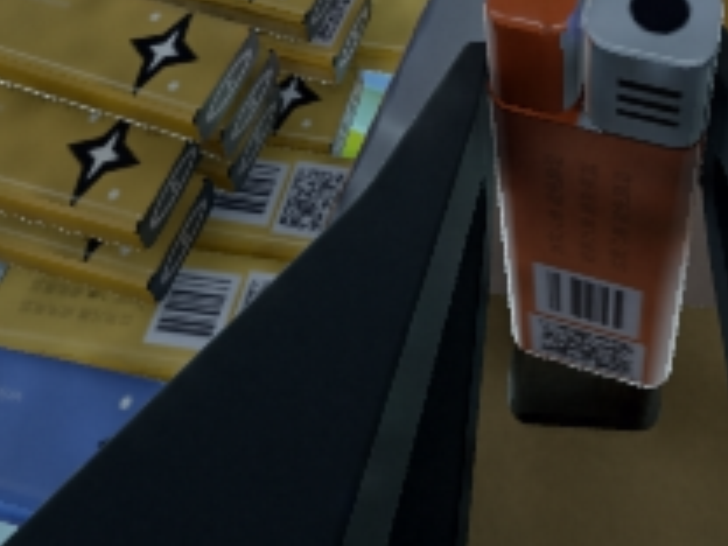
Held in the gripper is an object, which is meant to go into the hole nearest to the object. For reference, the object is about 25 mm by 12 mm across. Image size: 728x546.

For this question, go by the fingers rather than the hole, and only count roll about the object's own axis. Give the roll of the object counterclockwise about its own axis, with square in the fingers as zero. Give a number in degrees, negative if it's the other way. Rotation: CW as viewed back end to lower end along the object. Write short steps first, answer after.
Across its lower end, its midline runs from (518, 307) to (673, 351)
Square in the fingers, that would run from (515, 330) to (673, 327)
So it's rolled about 15° clockwise
Answer: -15
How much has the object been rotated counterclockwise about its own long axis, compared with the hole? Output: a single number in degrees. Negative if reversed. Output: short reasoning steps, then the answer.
Across its lower end, its midline runs from (518, 307) to (673, 351)
Matched to the hole, that would run from (515, 326) to (674, 331)
So it's rolled about 13° clockwise
Answer: -13
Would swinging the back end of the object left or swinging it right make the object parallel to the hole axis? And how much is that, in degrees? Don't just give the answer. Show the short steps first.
Lower end at (594, 329)
50 mm back along its center line: (598, 160)
If it were straight, that would be at (623, 162)
The difference has a component of 25.0 px left
At about 8.11 px/mm, that's 25.0 / 8.11 = 3.1 mm
Its back end leans asin(3.1 / 50) = 4° that way, so its lower end points right
Answer: Right, 4°
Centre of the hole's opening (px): (584, 382)
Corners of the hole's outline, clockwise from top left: (511, 335), (658, 344), (662, 432), (505, 423)
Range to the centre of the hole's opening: 19.0 cm
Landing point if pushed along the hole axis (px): (585, 380)
